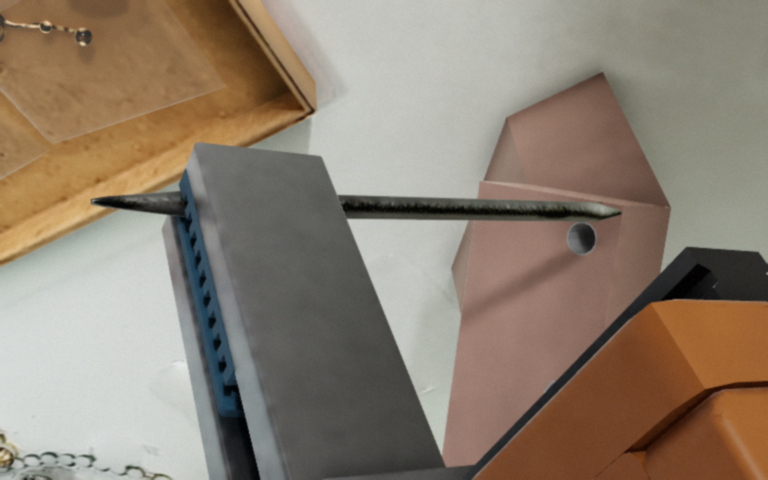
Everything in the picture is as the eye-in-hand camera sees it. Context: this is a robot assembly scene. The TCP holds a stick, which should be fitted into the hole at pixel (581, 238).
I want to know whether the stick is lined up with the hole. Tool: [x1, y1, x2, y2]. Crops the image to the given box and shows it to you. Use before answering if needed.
[500, 90, 730, 320]
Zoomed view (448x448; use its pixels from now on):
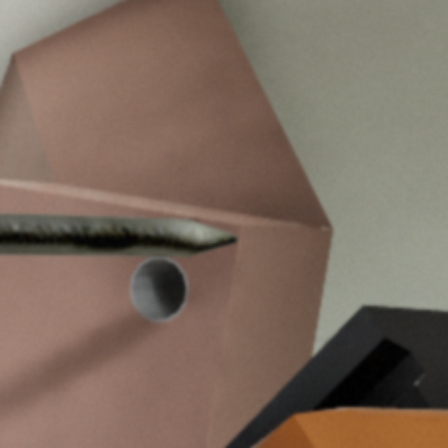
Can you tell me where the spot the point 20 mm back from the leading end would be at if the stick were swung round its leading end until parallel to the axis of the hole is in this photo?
(144, 236)
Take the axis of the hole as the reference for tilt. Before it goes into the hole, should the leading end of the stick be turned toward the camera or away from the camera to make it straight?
away
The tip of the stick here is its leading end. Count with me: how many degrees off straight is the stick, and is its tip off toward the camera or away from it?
12.1 degrees, toward the camera.
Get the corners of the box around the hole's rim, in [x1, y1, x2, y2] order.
[132, 258, 185, 319]
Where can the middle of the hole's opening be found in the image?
(158, 289)
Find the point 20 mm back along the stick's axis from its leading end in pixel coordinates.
(114, 236)
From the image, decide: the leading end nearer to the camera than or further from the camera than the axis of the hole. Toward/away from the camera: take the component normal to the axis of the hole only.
Nearer
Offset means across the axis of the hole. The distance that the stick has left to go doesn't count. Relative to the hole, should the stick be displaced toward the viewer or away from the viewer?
Away from the viewer
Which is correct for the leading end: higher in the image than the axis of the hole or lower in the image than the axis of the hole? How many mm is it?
6.4 mm higher
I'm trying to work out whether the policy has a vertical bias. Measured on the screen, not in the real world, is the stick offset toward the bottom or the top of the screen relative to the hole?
Top
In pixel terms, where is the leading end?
(235, 239)
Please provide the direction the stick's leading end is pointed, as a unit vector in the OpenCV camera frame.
[0.84, 0.00, 0.55]
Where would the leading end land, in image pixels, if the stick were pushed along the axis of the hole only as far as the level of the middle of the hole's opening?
(273, 240)
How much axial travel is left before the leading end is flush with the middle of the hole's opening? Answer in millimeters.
9.3 mm
